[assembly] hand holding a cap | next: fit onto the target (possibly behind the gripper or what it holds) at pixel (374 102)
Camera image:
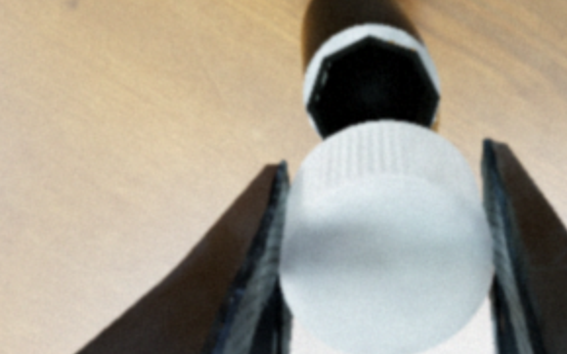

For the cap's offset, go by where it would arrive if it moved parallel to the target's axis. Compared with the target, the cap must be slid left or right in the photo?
Left

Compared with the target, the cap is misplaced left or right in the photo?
Right

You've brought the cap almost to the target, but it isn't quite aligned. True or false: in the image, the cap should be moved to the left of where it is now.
True

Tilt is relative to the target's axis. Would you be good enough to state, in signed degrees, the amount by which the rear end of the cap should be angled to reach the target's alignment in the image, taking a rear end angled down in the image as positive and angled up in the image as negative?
-14.5°

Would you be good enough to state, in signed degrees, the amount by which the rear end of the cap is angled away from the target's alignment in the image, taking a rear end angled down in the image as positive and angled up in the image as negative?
+14.5°

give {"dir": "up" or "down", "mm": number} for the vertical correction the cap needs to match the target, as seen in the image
{"dir": "up", "mm": 14.5}

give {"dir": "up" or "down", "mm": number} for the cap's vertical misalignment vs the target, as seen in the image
{"dir": "down", "mm": 14.5}

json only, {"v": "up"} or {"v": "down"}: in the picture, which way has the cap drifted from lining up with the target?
{"v": "down"}
